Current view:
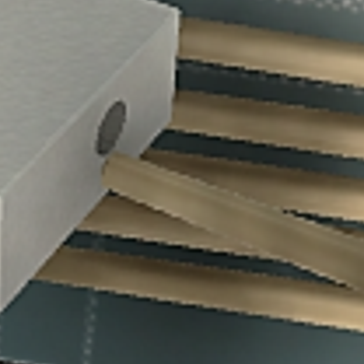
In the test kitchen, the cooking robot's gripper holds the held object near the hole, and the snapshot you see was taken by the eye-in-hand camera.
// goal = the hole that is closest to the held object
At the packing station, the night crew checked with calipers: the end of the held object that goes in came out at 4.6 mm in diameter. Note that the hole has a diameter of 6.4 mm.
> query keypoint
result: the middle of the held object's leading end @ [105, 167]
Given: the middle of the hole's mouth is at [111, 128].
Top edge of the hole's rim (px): [122, 100]
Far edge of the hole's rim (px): [121, 132]
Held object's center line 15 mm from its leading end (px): [235, 217]
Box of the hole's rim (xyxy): [95, 99, 126, 156]
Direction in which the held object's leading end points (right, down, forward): [-0.93, -0.33, 0.17]
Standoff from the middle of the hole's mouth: 2.1 mm
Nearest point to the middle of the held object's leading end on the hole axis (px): [128, 134]
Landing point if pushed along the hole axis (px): [87, 160]
